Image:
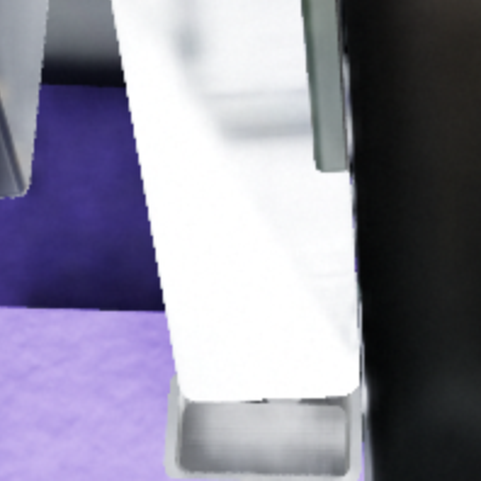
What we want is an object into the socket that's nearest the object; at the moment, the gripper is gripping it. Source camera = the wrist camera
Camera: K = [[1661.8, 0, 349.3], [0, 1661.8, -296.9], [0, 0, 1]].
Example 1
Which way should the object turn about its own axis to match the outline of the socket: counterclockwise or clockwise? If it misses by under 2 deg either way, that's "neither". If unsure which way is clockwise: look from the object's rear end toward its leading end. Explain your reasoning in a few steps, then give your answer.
Across its leading end, its midline runs from (188, 370) to (357, 357)
Matched to the socket, that would run from (189, 364) to (358, 364)
So it's rolled about 5° counterclockwise
Answer: clockwise
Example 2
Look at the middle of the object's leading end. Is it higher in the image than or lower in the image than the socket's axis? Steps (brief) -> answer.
Leading end at (273, 364), socket at (264, 426)
Gap along the axis ≈ 16.9 mm
Pushed straight in, it lands at (270, 403)
Its miss has a component of 23.2 px up in the image
Scale that way ≈ 10.71 px/mm
Offset = 23.2 / 10.71 = 2.2 mm
Answer: higher
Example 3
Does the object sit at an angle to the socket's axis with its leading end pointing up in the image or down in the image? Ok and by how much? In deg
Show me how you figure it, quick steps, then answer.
Leading end at (273, 364)
30 mm back along its center line: (253, 167)
If it were straight, that would be at (279, 273)
The difference has a component of 110.1 px up in the image
At about 12.75 px/mm, that's 110.1 / 12.75 = 8.6 mm
Its rear end leans asin(8.6 / 30) = 17° that way, so its leading end points down in the image
Answer: down, 17 deg
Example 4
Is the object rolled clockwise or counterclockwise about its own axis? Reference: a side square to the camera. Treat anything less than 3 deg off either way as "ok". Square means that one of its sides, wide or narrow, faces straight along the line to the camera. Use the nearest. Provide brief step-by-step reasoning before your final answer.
Across its leading end, its midline runs from (188, 370) to (357, 357)
Square to the camera, that would run from (188, 375) to (357, 352)
So it's rolled about 4° clockwise
Answer: clockwise
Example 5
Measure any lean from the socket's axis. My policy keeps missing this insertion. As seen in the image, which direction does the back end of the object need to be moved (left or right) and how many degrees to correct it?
Right, 4 degrees
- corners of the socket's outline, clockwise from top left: (180, 377), (351, 382), (350, 477), (173, 472)
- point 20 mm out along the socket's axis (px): (266, 381)
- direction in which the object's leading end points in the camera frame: [0.03, 0.78, 0.63]
